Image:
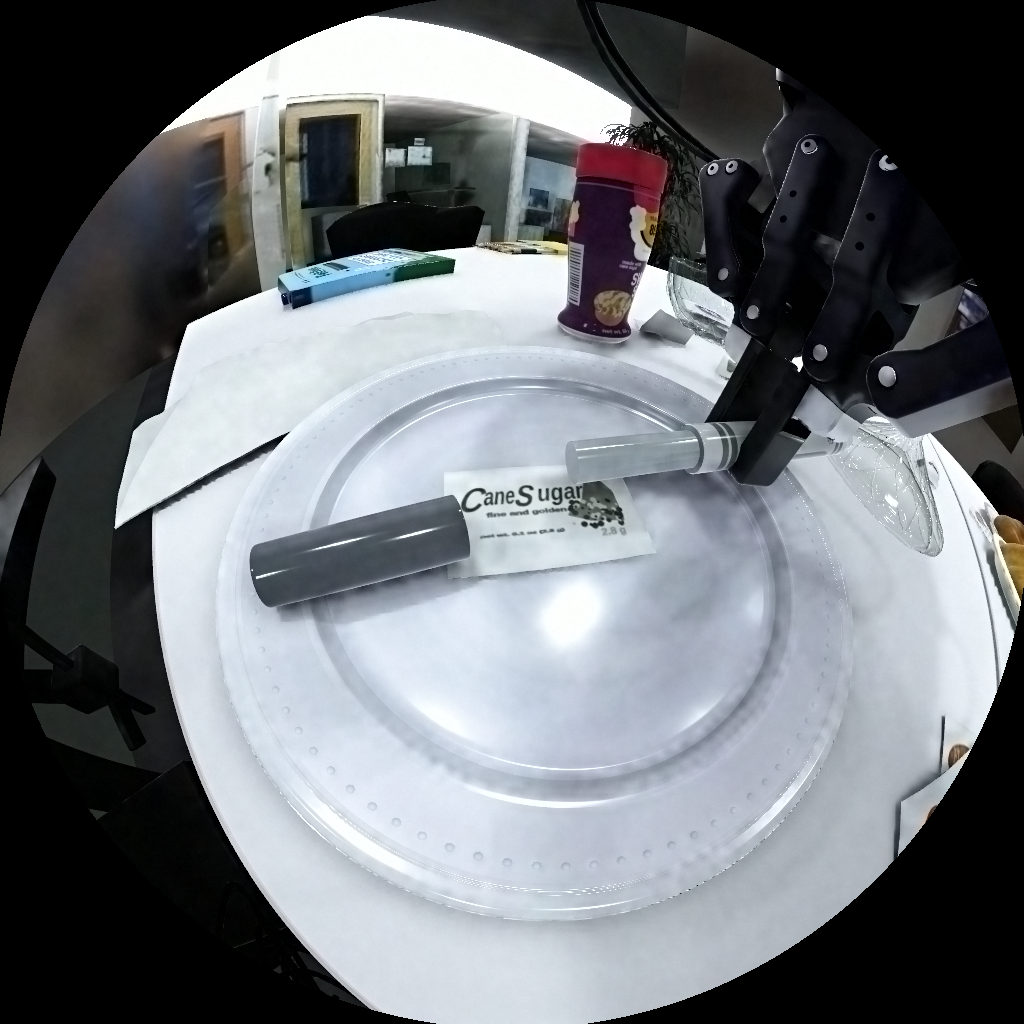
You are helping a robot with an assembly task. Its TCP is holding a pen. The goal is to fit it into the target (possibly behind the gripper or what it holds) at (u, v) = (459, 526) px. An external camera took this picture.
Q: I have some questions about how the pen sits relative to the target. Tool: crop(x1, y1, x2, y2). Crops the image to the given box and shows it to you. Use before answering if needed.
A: crop(280, 350, 700, 770)
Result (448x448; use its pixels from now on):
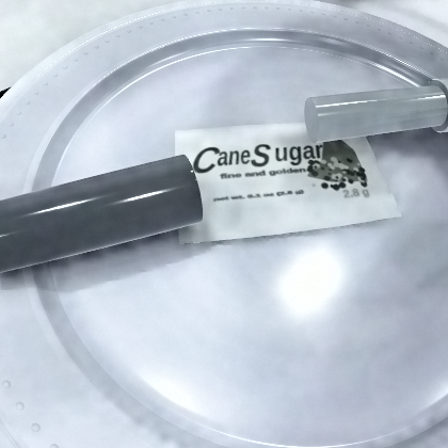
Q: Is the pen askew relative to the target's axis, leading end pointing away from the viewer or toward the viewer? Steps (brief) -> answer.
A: Leading end at (311, 120)
30 mm back along its center line: (418, 107)
If it were straight, that would be at (401, 103)
The difference has a component of 18.3 px toward the viewer
At about 2.6 px/mm, that's 18.3 / 2.6 = 7.0 mm
Its back end leans asin(7.0 / 30) = 13° that way, so its leading end points away from the viewer
Final answer: away
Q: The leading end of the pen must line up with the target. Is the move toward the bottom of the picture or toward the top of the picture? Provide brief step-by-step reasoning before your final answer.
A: Leading end at (311, 120), target at (191, 188)
Gap along the axis ≈ 30.9 mm
Pushed straight in, it lands at (182, 147)
Its miss has a component of 41.8 px toward the top of the picture
Scale that way ≈ 4.87 px/mm
Offset = 41.8 / 4.87 = 8.6 mm
Final answer: down
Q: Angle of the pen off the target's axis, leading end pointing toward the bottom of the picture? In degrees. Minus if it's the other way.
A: -5
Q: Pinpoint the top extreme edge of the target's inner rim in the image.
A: (183, 155)
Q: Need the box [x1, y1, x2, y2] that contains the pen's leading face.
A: [304, 97, 319, 143]
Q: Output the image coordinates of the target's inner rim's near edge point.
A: (199, 188)
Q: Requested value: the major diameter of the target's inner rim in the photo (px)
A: 67 px
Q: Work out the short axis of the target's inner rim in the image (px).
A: 13 px
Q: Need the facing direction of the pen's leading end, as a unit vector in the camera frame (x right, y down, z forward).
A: [-0.98, 0.15, -0.12]
